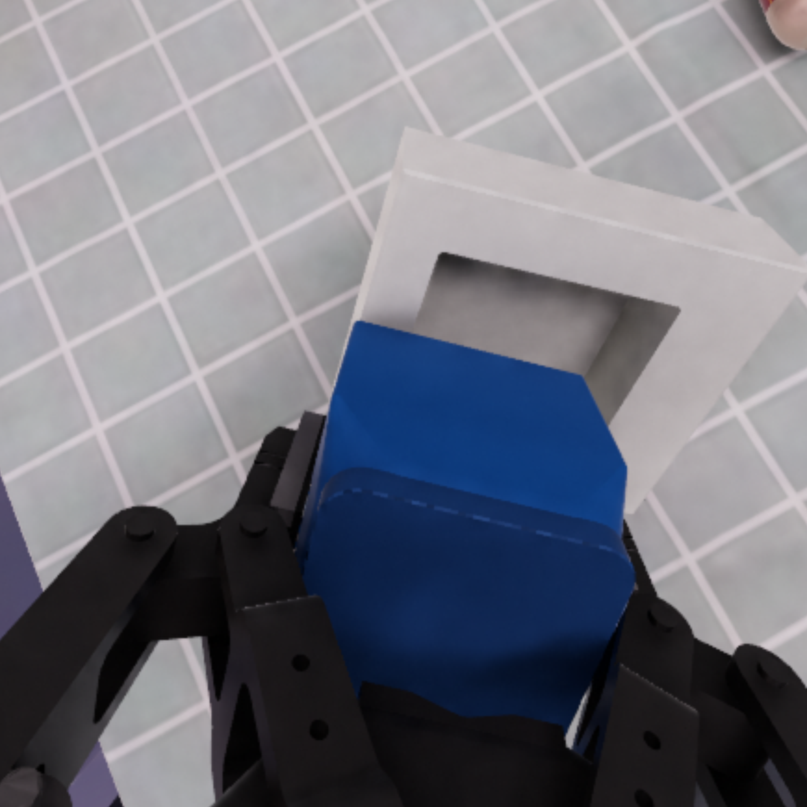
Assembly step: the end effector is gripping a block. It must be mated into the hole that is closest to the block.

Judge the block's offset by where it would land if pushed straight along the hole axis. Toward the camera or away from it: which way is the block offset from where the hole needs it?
Away
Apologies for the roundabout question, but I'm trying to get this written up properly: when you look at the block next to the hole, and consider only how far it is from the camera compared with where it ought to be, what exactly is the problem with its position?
It's too far from the camera
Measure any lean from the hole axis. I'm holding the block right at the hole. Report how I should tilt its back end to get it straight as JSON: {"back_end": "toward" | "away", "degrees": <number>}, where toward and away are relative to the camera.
{"back_end": "away", "degrees": 15}
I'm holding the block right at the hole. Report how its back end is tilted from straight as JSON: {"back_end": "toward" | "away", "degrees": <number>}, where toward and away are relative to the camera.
{"back_end": "toward", "degrees": 15}
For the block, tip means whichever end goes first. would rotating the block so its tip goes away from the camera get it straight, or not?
no
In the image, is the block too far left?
Yes
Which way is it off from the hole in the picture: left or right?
Left
